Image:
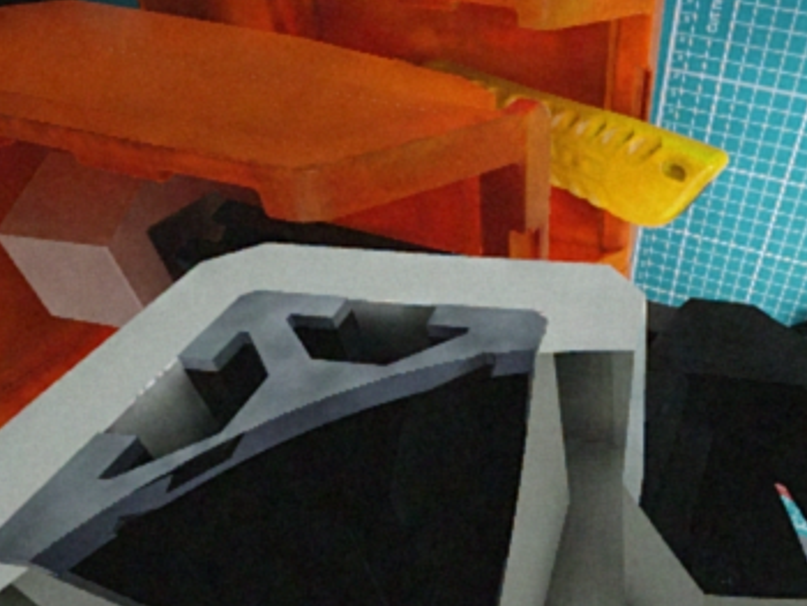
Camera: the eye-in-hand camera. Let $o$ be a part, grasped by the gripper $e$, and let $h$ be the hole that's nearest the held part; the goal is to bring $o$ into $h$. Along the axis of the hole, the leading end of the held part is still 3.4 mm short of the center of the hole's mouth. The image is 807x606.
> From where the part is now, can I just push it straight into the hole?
Not yet. Swing the part's rear end 7° toward the top of the picture, pivoting on its leading end. Twist it 18° clockwise, as seen from its rear end. Move the part 1.0 mm toward the top of the picture and 3.8 mm to the near side. Then guide it straight in.

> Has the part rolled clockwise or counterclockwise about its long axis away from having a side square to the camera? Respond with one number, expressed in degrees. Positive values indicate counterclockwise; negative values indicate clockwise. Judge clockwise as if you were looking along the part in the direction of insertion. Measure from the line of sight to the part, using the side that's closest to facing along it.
-28
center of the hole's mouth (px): (202, 247)
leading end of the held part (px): (226, 253)
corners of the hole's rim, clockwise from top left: (144, 229), (217, 188), (251, 262), (187, 307)
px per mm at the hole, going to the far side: 3.7
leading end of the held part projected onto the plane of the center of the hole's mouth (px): (215, 252)
